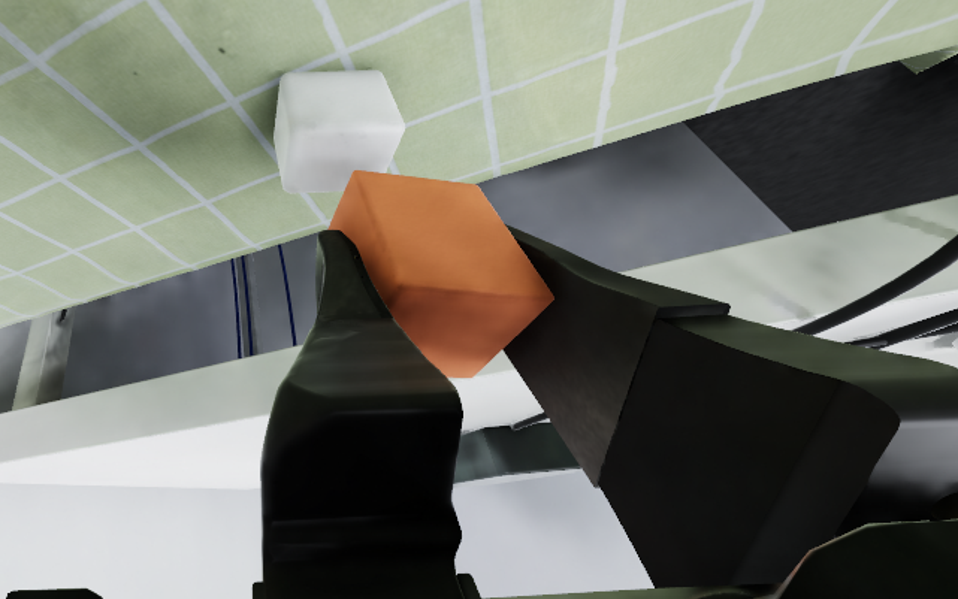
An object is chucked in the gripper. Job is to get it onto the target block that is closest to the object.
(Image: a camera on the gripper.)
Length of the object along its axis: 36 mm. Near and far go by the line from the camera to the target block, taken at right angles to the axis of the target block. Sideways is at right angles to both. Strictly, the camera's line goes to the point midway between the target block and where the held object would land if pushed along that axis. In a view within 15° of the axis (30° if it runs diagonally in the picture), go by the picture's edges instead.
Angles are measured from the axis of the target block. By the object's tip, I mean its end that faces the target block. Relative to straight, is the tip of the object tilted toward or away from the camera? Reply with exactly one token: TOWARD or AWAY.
AWAY
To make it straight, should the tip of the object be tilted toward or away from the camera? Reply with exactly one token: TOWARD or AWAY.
TOWARD
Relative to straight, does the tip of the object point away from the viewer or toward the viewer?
away
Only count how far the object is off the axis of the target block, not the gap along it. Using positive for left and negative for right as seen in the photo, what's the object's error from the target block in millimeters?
-8.8 mm
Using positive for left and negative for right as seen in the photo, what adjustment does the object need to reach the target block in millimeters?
+8.8 mm
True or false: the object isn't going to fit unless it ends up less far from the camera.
True
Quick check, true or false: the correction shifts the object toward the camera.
True
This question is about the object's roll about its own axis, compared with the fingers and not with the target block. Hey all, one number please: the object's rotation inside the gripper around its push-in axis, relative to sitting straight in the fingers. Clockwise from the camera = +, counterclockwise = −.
12°
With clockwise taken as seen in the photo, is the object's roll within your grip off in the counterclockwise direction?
No
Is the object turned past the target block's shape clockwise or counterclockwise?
clockwise
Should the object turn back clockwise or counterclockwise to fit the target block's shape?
counterclockwise
